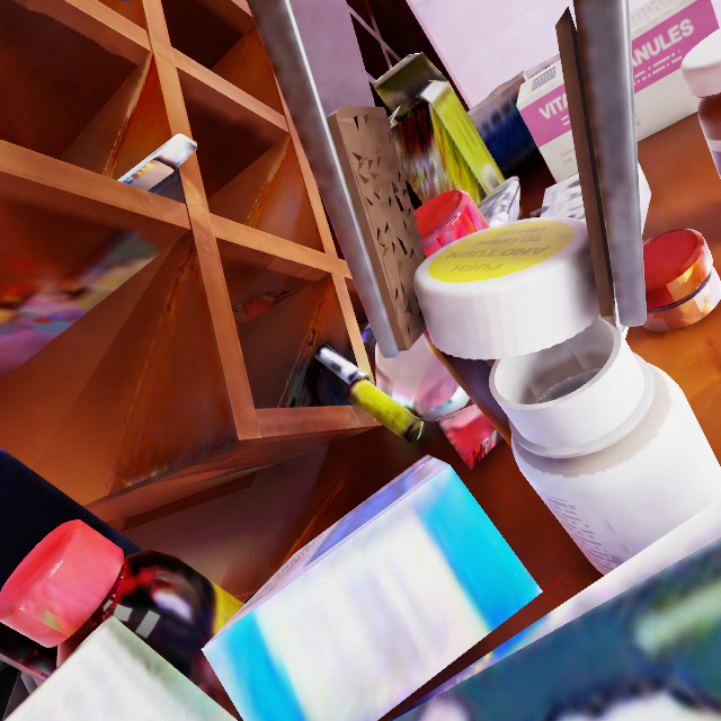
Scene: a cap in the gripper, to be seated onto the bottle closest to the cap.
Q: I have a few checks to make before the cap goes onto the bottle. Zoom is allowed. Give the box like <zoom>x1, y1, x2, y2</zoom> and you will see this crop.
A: <zoom>320, 230, 650, 560</zoom>
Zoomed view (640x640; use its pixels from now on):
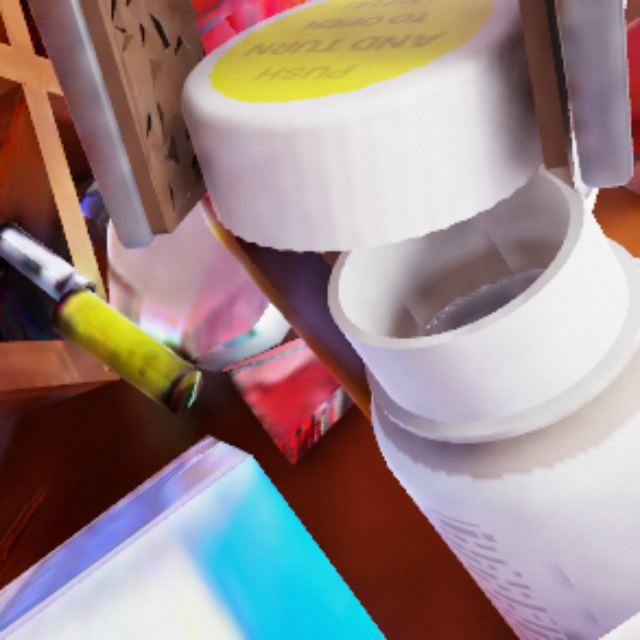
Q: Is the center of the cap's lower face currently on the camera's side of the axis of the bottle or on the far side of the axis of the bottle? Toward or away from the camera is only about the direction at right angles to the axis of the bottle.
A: Far side
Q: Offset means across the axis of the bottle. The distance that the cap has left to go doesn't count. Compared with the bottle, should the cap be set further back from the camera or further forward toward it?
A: Further forward
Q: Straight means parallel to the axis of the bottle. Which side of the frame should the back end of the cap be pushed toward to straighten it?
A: Left
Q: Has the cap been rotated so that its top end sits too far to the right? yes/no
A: yes
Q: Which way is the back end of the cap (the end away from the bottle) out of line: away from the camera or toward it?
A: Away from the camera
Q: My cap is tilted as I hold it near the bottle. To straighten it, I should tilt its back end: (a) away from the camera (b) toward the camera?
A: b
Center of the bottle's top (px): (446, 248)
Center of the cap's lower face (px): (373, 161)
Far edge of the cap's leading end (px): (337, 106)
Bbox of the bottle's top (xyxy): [327, 159, 582, 348]
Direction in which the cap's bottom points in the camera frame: [0.34, 0.84, 0.43]
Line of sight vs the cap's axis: 64°
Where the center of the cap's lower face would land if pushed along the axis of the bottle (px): (431, 251)
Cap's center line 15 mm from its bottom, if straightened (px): (307, 59)
